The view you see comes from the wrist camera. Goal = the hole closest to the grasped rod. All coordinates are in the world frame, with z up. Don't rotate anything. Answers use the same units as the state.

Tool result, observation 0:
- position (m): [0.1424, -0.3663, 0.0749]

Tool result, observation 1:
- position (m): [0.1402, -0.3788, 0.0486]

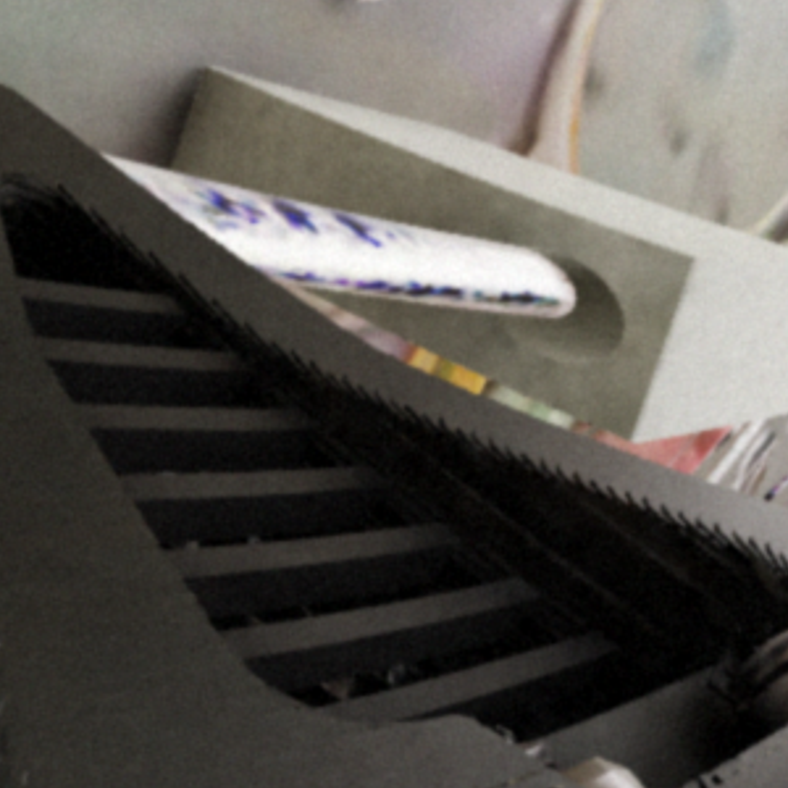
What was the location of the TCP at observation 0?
[0.1424, -0.3663, 0.0749]
